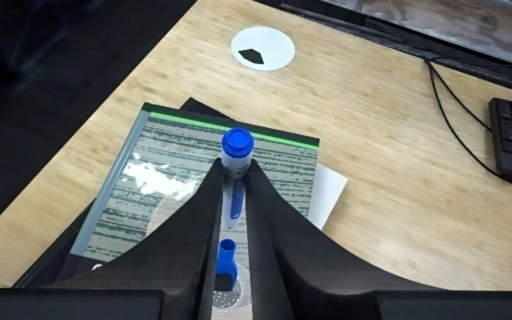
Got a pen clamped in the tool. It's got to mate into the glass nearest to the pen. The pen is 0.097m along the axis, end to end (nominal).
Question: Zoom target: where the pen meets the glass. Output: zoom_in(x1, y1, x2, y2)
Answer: zoom_in(130, 70, 380, 320)
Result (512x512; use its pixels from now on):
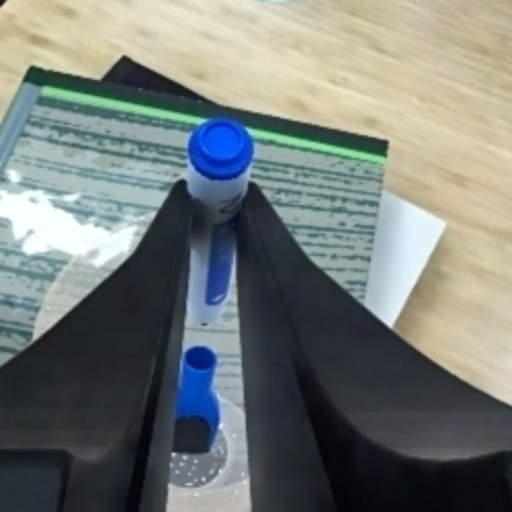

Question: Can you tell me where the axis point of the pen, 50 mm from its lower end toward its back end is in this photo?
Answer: [211, 251]

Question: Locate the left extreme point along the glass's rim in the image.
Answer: [40, 341]

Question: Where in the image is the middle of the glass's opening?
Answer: [188, 339]

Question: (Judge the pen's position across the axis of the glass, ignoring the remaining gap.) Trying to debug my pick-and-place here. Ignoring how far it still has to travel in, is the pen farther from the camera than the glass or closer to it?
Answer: Farther

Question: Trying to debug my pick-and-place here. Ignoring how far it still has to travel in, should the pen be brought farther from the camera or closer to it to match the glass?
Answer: Closer

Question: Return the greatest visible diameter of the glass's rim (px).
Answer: 292 px

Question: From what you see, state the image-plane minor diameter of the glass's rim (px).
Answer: 275 px

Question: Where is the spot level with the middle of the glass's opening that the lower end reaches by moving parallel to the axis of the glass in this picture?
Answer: [204, 323]

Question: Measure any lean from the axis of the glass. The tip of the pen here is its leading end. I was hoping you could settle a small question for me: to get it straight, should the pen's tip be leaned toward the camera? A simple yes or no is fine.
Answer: Yes

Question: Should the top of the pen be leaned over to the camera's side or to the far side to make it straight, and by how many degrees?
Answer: To the far side, 6 degrees.

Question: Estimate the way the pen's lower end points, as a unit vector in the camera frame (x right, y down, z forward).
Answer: [-0.09, 0.44, 0.89]

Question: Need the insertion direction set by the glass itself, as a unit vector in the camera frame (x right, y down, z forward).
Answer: [-0.07, 0.54, 0.84]

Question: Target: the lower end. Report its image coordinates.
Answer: [204, 322]

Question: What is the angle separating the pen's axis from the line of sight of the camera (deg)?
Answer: 17°
